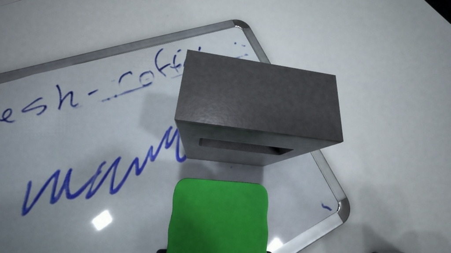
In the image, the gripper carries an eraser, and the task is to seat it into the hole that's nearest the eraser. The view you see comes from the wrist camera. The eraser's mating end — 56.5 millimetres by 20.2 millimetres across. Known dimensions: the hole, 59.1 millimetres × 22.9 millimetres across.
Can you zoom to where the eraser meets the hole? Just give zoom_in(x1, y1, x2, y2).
zoom_in(110, 13, 350, 253)
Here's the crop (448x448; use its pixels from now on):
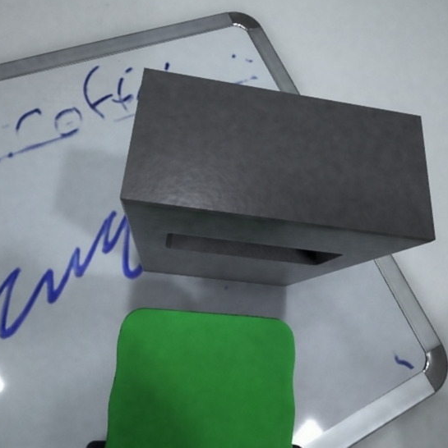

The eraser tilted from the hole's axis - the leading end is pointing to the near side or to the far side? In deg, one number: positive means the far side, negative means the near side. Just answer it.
-0.6

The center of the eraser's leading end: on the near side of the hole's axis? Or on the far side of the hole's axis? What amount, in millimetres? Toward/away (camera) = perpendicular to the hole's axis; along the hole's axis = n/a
Far side, 4.1 mm

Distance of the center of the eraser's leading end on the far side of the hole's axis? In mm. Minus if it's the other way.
4.1

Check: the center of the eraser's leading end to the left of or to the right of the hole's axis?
Left

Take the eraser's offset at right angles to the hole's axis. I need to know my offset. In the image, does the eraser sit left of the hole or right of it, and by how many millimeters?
Left of it, 12.9 mm

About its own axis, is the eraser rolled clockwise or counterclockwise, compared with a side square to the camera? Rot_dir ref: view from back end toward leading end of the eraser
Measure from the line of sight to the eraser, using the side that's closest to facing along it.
Clockwise

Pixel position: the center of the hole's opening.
[250, 251]

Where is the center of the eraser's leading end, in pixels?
[208, 311]

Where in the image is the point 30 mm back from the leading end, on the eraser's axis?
[201, 409]

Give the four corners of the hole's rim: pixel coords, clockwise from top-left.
[166, 232], [345, 254], [316, 265], [165, 247]

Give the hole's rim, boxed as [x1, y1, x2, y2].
[165, 232, 345, 265]

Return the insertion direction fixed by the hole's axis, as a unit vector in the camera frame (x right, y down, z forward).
[0.09, -0.94, 0.32]

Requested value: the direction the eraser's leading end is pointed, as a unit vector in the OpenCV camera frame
[0.07, -0.95, 0.31]

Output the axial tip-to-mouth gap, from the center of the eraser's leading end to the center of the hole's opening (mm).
21.6 mm

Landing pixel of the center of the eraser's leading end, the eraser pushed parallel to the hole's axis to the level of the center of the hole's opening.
[213, 250]

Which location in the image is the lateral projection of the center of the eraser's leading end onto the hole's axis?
[246, 314]
